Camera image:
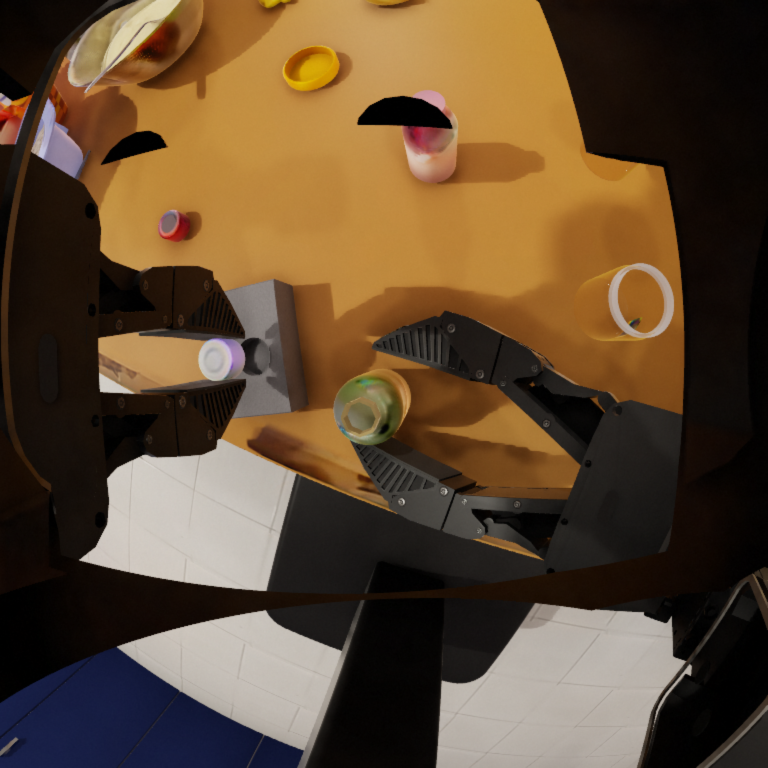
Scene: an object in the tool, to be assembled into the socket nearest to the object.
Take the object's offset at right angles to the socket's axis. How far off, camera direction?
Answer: 2.9 mm too far from the camera.
